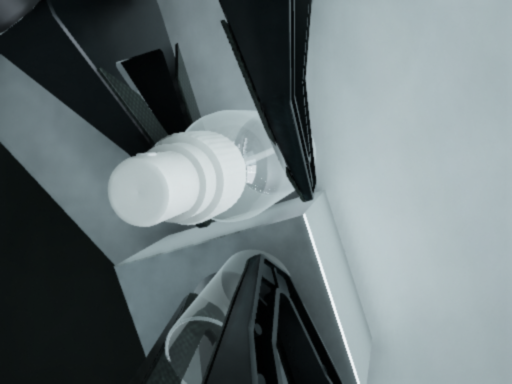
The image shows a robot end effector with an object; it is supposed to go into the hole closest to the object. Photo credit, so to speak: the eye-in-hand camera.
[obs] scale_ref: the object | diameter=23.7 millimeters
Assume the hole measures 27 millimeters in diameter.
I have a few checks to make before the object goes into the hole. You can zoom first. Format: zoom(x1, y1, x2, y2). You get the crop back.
zoom(140, 134, 390, 384)
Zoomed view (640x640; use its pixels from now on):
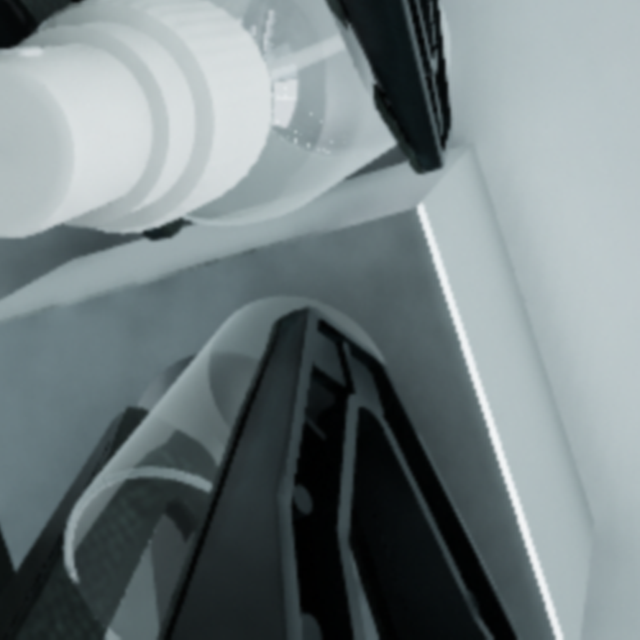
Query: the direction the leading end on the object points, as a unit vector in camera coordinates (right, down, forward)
[0.30, -0.29, 0.91]
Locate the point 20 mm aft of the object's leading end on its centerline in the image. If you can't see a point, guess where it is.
(243, 467)
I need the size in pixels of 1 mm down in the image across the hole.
7.2
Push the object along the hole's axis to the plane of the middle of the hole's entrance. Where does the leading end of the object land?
(308, 371)
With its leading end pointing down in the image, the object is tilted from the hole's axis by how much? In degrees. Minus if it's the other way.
-7.7
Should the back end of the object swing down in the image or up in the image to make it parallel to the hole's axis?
up
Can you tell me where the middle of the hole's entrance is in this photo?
(228, 451)
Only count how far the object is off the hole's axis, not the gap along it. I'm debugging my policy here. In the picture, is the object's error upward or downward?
Upward
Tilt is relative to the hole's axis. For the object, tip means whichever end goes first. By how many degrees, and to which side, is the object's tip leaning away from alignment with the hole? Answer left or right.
2.2 degrees, right
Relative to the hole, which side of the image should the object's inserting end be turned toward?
Left
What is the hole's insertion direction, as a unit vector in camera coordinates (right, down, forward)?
[0.27, -0.16, 0.95]
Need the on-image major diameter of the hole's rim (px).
208
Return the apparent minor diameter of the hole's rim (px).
183
